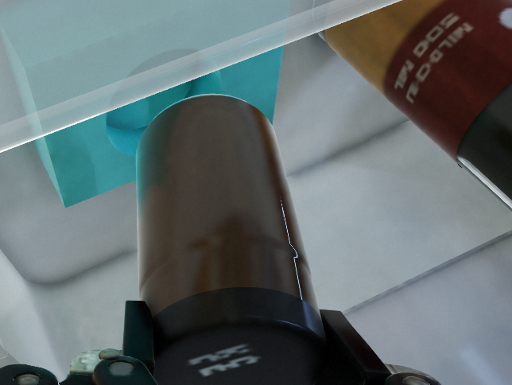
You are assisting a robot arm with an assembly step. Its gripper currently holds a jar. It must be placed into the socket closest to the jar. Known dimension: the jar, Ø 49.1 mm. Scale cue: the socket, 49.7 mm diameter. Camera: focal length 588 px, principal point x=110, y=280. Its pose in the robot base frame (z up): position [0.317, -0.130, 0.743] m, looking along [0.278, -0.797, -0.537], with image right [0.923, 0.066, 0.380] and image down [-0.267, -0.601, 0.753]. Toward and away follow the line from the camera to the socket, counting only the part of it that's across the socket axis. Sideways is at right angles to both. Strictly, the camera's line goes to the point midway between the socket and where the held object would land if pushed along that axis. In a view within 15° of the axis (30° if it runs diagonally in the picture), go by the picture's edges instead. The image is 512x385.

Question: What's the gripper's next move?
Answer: Tilt the jar's rear end 17.7° right and 15.3° away from the camera, pivoting on its leading end. Shift the jar 3 mm left and 3 mm away from the camera. Then slide it straight in.
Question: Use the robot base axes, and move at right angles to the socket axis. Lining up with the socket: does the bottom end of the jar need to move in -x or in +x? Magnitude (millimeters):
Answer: -x, 1 mm
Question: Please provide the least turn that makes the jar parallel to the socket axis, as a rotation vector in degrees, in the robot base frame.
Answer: [1, 23, 0]
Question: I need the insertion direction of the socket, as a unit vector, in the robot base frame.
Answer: [0.00, 0.00, -1.00]
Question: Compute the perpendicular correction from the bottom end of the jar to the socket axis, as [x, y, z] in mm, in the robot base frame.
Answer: [-0.5, -4.5, 0.0]
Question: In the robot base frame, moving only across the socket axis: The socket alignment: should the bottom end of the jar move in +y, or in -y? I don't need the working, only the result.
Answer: -y
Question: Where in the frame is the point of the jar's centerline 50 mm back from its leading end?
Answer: x=218, y=252
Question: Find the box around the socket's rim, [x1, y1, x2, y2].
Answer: [105, 48, 221, 157]
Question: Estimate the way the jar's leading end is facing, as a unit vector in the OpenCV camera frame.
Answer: [0.01, -0.78, 0.62]
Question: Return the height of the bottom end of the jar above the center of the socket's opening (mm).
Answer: 31 mm
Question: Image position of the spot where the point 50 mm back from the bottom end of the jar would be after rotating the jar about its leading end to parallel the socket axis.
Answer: x=278, y=248
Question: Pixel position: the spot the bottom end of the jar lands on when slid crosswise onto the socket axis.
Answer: x=200, y=157
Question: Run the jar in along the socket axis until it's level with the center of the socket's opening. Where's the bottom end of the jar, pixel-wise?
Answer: x=167, y=97
